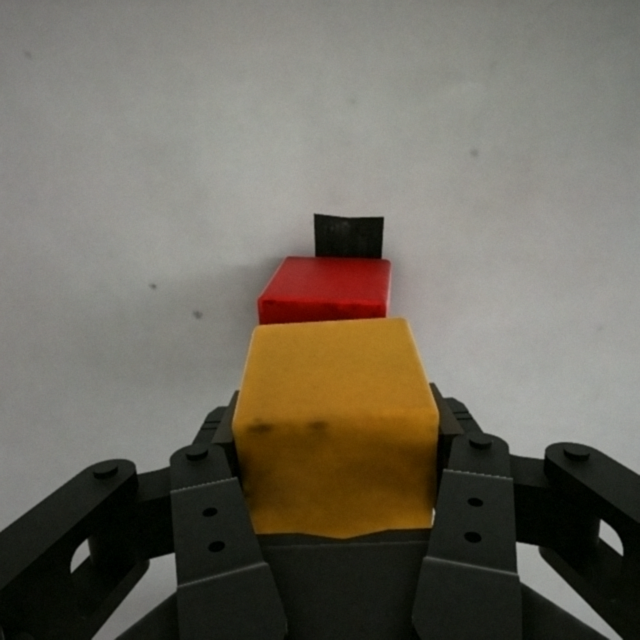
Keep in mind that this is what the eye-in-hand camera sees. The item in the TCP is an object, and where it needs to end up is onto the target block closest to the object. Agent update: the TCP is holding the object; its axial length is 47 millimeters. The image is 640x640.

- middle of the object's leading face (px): x=333, y=381
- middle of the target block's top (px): x=320, y=359
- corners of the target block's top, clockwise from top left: x=255, y=299, x=385, y=305, x=381, y=415, x=265, y=406
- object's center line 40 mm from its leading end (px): x=338, y=472
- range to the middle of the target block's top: 18.7 cm
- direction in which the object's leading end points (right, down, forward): [-0.01, -0.47, 0.88]
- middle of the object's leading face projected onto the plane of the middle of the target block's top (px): x=341, y=349
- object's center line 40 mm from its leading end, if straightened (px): x=311, y=469
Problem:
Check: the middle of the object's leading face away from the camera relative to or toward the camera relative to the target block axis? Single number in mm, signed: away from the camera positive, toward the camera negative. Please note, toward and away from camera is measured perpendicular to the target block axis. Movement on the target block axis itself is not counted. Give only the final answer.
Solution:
-7
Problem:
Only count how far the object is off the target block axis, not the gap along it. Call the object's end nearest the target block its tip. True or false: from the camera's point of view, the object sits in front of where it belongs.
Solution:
True
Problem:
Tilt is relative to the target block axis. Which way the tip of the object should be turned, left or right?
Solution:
It should be turned to the right.
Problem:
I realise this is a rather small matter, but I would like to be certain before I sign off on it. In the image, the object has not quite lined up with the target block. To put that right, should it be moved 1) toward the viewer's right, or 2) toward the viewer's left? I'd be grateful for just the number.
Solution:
2
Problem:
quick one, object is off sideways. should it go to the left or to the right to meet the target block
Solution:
to the left
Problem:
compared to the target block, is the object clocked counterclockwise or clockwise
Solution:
counterclockwise
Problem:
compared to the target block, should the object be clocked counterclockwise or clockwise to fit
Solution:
clockwise
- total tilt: 10 degrees
